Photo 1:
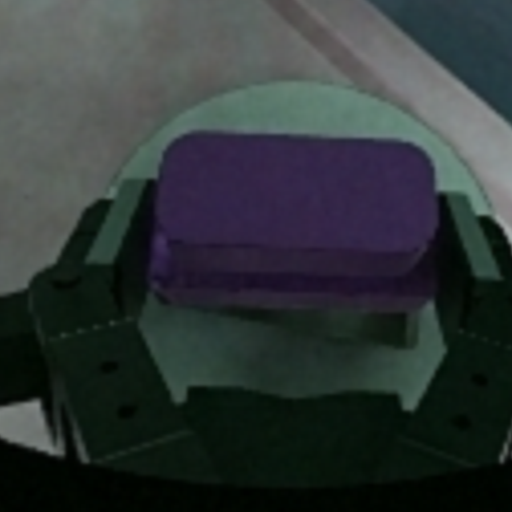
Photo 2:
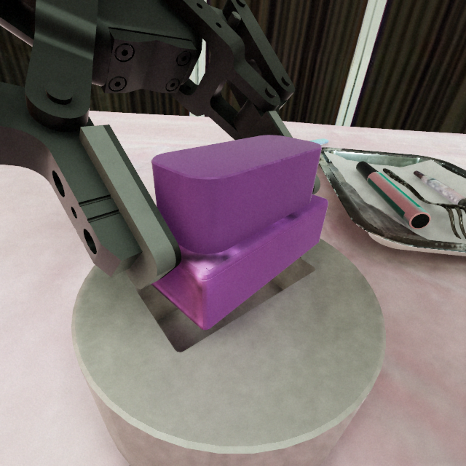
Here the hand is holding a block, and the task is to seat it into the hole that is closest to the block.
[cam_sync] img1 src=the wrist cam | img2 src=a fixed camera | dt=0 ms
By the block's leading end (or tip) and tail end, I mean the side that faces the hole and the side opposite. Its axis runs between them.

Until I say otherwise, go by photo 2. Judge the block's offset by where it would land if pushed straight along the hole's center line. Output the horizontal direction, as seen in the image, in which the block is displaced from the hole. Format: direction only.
right
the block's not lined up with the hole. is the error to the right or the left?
to the right
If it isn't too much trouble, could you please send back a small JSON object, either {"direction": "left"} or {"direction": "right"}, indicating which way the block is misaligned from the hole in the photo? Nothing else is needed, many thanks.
{"direction": "right"}
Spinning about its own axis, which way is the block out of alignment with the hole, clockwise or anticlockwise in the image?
It's out anticlockwise.
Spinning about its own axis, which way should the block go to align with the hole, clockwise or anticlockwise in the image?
It should go clockwise.
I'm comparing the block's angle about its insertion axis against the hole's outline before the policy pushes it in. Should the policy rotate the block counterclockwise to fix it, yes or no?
No.
